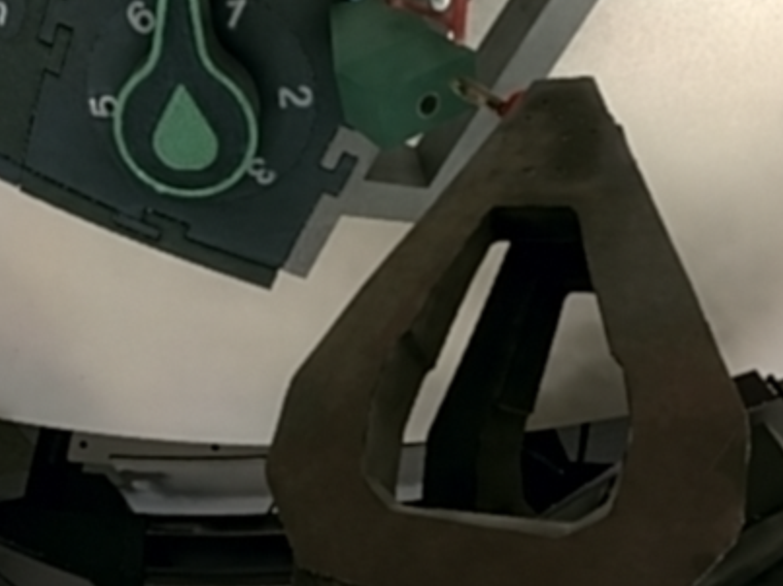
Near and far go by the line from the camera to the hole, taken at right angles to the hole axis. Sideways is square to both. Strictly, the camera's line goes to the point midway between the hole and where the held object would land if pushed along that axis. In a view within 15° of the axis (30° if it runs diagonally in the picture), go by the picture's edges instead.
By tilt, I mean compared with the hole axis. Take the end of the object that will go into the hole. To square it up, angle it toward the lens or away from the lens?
Away from the lens
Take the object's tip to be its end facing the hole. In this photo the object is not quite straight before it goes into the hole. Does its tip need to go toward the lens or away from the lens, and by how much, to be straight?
Away from the lens, 3°
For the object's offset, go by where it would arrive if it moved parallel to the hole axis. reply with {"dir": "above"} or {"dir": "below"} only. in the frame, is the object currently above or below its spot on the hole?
{"dir": "above"}
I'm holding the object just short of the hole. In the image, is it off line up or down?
up
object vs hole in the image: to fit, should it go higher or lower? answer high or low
low
